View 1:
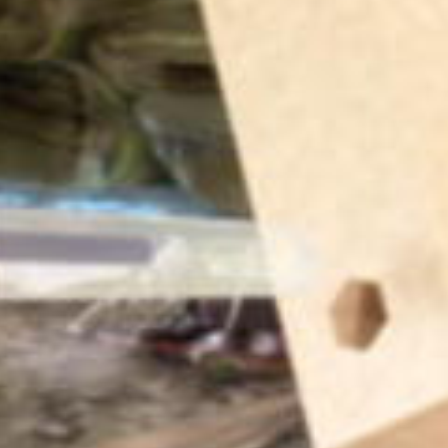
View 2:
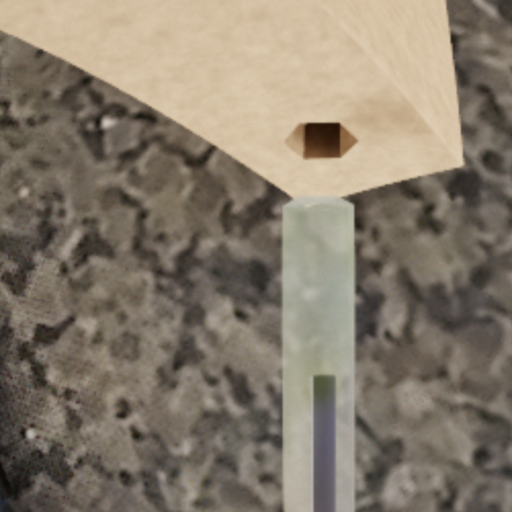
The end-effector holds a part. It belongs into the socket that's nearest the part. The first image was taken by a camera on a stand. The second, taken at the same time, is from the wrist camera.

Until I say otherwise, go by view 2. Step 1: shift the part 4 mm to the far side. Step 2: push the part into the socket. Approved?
Not yet. Tilt the part's tail end 11° to the near side, pivoting on its leading end. Then make that move, and push it straight in.
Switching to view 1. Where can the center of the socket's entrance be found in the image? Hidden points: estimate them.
(357, 314)
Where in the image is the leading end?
(291, 259)
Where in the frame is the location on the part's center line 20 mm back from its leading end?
(145, 256)
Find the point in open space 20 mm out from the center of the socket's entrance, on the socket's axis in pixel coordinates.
(236, 281)
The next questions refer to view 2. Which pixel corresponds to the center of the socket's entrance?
(320, 141)
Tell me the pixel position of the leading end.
(318, 204)
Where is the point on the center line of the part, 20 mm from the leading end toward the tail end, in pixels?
(318, 370)
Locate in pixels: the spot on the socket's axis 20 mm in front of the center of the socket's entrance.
(320, 274)
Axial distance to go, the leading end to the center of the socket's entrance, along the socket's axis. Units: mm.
12 mm
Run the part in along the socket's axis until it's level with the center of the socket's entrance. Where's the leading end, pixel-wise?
(318, 124)
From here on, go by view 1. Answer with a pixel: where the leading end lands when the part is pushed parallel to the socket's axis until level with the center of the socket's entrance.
(362, 282)
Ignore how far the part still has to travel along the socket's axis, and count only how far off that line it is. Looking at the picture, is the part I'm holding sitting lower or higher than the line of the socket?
higher
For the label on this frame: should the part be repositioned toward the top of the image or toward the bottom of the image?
Bottom
